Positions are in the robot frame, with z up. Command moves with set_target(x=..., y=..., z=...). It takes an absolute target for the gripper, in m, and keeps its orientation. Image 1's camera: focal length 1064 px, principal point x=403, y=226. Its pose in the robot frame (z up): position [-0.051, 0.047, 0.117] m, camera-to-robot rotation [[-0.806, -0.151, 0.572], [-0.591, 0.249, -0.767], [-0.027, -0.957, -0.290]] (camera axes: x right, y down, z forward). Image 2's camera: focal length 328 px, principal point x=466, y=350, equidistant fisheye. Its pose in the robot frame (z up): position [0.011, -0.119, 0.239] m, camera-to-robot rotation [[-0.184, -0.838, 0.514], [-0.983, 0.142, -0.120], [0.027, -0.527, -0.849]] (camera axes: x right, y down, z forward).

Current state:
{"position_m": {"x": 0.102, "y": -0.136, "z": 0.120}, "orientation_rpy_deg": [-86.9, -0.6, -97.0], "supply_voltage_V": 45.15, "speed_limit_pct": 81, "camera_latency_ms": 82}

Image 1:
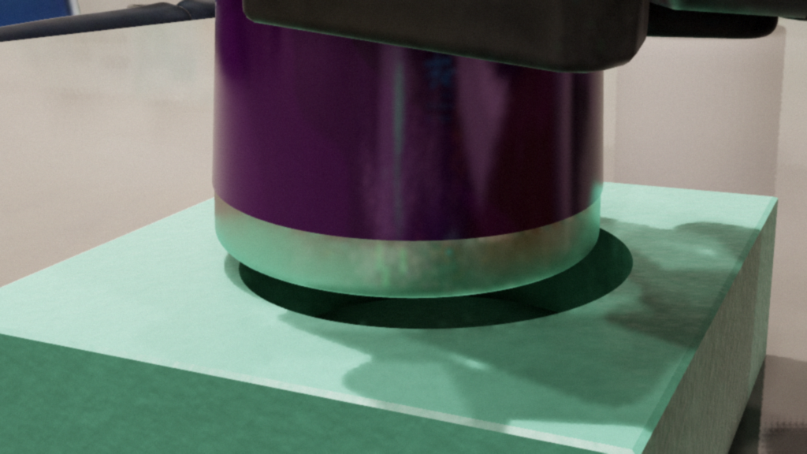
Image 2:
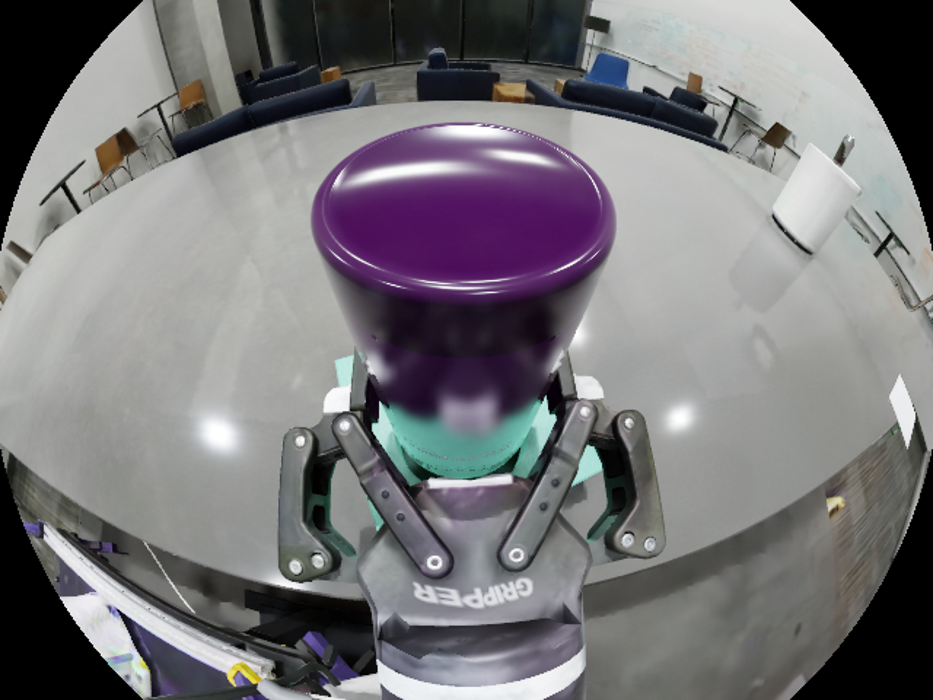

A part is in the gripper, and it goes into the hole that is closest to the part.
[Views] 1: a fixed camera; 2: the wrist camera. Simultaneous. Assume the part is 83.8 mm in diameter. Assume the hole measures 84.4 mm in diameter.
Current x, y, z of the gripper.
{"x": 0.102, "y": -0.136, "z": 0.120}
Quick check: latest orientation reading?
[-86.9, -0.6, -97.0]
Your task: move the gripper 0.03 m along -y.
set_target(x=0.102, y=-0.166, z=0.120)
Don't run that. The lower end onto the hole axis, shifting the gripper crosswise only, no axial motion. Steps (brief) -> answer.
Now at {"x": 0.102, "y": -0.136, "z": 0.120}
Move by {"x": -0.008, "y": 0.001, "z": 0.000}
x: 0.102 - 0.008 = 0.094
y: -0.136 + 0.001 = -0.135
z: 0.120 + 0.000 = 0.120
So: set_target(x=0.094, y=-0.135, z=0.120)
